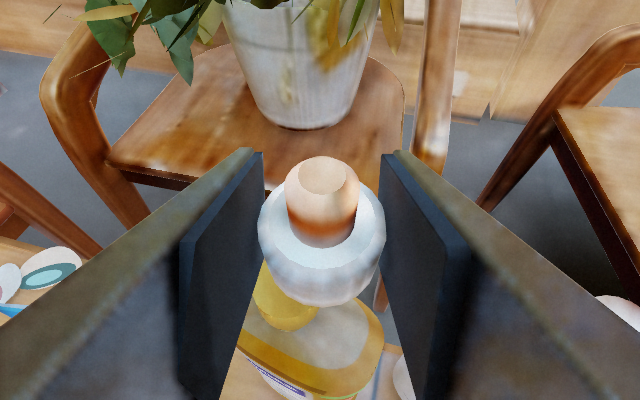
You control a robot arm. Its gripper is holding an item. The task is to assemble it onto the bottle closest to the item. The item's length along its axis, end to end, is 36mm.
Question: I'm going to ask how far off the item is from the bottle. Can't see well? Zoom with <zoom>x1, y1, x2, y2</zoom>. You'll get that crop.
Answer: <zoom>160, 60, 460, 360</zoom>
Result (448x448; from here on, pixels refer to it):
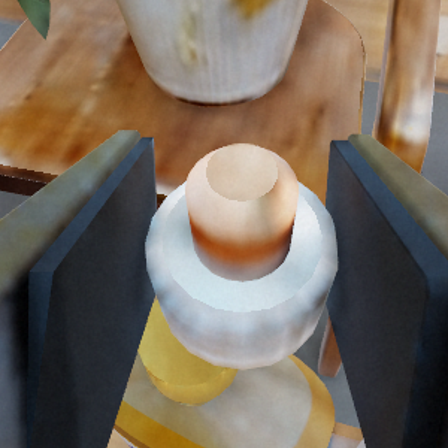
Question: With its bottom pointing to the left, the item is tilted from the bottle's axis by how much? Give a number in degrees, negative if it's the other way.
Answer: 0.0
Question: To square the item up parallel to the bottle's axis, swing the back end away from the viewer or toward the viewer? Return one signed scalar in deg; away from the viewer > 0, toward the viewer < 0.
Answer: 2.9
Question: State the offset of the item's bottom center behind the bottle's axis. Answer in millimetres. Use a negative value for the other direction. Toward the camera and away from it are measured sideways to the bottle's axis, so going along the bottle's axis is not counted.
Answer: -5
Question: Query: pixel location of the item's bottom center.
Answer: (242, 286)
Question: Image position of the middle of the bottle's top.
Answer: (188, 333)
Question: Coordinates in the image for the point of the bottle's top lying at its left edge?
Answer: (136, 341)
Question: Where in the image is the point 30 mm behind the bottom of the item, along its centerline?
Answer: (242, 197)
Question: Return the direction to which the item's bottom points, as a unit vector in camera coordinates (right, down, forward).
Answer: [0.01, 0.54, 0.84]
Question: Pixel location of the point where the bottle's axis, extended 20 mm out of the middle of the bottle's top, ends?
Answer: (179, 297)
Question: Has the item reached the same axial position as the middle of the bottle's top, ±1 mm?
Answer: No
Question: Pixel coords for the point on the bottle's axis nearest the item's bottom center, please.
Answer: (173, 271)
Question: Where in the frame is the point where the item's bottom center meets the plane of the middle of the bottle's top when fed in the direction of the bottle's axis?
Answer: (243, 346)
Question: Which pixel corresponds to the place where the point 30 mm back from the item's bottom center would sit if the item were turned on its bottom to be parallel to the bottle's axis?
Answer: (240, 188)
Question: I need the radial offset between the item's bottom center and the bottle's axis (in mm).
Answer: 14 mm
